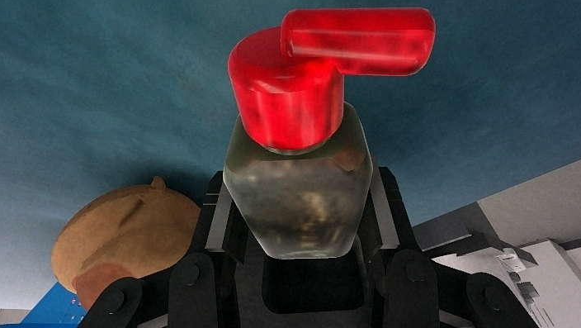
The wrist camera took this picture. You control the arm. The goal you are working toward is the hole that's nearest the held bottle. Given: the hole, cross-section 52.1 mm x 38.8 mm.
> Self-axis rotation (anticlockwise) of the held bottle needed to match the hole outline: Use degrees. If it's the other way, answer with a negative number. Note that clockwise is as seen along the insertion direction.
1.8

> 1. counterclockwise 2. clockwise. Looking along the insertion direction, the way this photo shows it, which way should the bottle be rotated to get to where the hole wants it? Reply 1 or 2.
1

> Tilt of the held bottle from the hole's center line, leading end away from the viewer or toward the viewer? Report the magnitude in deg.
away, 1.3 deg

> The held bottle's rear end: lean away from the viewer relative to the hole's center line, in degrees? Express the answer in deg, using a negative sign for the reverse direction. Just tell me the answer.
-1.3

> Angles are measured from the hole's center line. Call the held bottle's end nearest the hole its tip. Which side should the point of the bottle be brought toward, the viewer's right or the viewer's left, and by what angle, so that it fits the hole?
The viewer's right, 3.3°

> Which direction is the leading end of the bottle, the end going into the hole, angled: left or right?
left

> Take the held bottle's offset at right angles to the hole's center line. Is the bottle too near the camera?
No
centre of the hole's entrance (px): [312, 265]
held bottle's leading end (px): [307, 227]
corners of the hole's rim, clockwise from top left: [265, 232], [356, 224], [374, 308], [259, 315]
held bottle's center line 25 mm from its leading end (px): [304, 205]
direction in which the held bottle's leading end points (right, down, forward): [0.07, 0.66, 0.75]
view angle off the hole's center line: 15.4 deg
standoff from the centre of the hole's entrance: 5 mm
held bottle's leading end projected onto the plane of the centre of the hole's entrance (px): [308, 231]
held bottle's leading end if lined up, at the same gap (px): [311, 262]
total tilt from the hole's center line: 3.5 deg
